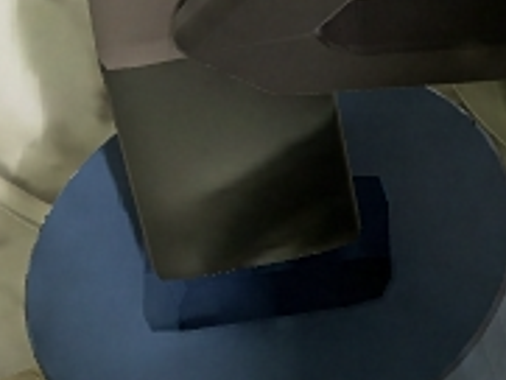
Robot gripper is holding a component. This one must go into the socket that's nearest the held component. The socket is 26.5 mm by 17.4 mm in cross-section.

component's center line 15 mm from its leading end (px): (231, 133)
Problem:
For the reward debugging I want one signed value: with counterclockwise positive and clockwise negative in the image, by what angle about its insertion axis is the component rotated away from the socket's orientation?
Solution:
8°
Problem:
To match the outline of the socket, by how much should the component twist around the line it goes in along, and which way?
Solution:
Clockwise, 8°.
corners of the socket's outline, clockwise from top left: (145, 208), (387, 169), (391, 299), (142, 337)
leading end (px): (252, 224)
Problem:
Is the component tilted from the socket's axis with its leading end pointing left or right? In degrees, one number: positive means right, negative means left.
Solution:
-6
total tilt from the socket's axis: 6°
